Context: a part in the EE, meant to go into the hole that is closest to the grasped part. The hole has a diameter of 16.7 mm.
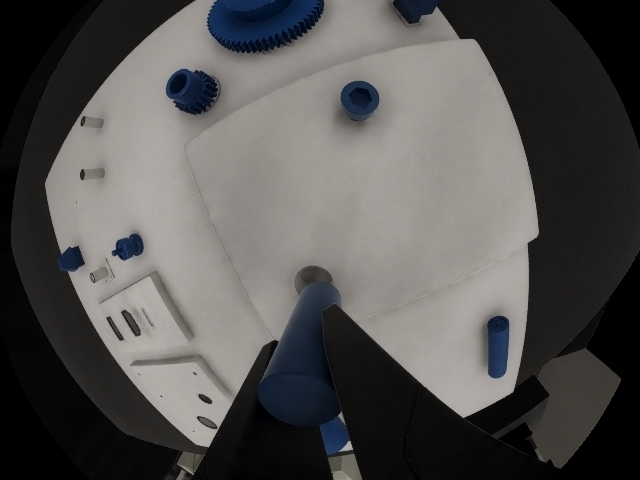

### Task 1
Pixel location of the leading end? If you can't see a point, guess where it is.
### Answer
(320, 301)

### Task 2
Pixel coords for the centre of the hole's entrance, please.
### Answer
(313, 284)

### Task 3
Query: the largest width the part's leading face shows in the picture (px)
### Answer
43 px

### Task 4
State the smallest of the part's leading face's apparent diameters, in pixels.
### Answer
39 px

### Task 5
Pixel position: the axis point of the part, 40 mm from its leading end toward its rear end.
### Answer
(305, 371)

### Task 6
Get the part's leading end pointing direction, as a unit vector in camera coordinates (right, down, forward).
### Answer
[0.08, -0.13, 0.99]

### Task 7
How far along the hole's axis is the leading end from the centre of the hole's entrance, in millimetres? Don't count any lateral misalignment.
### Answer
13.7 mm

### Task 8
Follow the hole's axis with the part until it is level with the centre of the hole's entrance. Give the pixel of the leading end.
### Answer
(323, 285)

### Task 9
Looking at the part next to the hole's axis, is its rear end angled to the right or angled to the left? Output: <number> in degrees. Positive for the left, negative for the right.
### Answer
1

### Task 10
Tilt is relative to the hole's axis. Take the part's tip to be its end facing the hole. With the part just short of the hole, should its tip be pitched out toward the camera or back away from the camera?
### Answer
Out toward the camera

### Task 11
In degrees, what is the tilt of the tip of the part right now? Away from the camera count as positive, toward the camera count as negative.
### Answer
+6°
